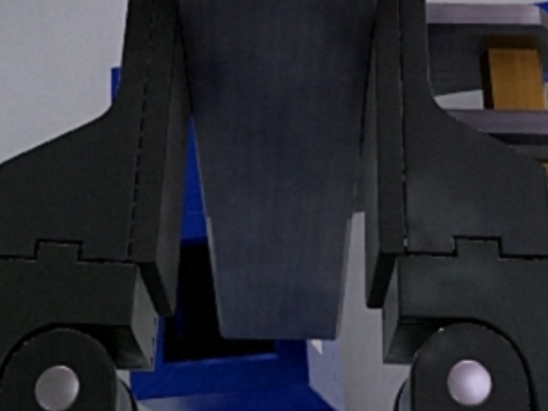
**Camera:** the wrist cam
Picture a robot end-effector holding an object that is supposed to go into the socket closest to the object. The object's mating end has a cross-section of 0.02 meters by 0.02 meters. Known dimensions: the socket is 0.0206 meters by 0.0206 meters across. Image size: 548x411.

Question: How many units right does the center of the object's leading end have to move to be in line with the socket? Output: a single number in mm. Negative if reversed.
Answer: -13

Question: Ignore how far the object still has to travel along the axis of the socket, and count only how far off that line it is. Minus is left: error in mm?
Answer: 13 mm

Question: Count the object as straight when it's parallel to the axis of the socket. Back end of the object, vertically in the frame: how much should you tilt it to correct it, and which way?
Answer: 10°, down

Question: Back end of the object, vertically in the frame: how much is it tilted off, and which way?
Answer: 10°, up

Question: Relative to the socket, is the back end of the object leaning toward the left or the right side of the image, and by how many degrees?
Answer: Toward the right side, 8 degrees

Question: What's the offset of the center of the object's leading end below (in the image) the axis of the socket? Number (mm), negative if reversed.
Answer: -1

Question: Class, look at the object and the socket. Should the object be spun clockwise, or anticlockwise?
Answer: anticlockwise

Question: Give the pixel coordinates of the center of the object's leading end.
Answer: (280, 282)

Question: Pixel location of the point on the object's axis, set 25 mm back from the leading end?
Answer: (280, 223)

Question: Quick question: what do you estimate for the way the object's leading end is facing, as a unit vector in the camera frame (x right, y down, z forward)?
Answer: [0.01, 0.62, 0.79]

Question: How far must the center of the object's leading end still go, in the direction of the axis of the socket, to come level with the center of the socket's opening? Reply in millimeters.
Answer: 10 mm

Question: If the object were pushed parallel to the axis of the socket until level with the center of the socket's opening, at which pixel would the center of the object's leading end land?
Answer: (289, 292)

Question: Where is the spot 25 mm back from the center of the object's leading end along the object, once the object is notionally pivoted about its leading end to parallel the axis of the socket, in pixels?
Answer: (257, 250)

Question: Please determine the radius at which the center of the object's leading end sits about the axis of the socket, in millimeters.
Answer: 13 mm
